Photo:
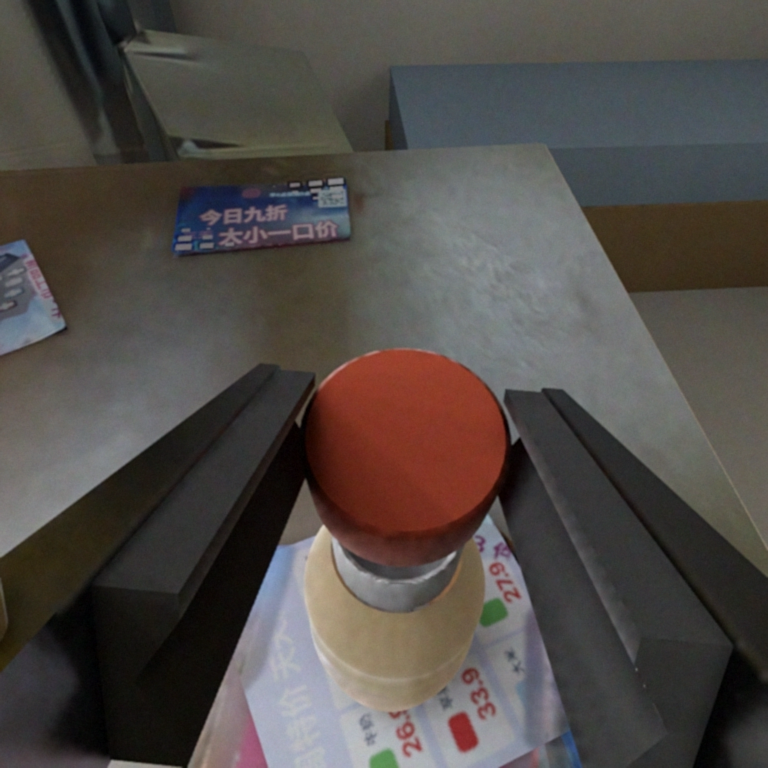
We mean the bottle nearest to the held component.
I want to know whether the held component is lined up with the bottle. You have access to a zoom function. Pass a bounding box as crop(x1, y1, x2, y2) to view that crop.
crop(160, 280, 510, 630)
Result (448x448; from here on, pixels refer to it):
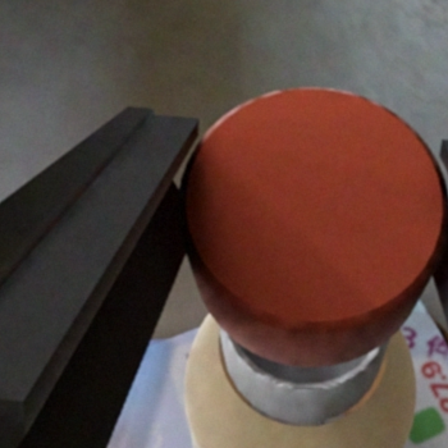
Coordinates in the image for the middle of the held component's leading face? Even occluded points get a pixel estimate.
(309, 245)
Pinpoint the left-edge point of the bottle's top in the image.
(218, 296)
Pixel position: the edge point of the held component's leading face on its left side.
(193, 235)
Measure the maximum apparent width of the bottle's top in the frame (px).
176
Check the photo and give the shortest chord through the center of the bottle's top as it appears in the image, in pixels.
164
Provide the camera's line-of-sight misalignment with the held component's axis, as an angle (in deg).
22
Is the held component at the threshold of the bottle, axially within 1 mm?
no
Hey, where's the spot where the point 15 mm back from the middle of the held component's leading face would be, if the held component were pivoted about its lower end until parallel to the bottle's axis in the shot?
(313, 197)
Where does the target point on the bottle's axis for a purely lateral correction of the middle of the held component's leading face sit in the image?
(311, 235)
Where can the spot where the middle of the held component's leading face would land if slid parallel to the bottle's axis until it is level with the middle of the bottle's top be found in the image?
(304, 314)
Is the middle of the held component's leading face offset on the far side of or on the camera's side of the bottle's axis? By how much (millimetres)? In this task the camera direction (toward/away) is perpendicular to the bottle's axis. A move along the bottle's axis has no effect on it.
2.1 mm to the camera's side
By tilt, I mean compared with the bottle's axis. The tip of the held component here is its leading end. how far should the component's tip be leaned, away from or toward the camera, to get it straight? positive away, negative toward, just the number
-8°
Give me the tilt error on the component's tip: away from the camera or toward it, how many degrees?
Away from the camera, 8°
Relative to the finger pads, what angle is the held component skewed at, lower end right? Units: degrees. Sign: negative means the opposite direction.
1
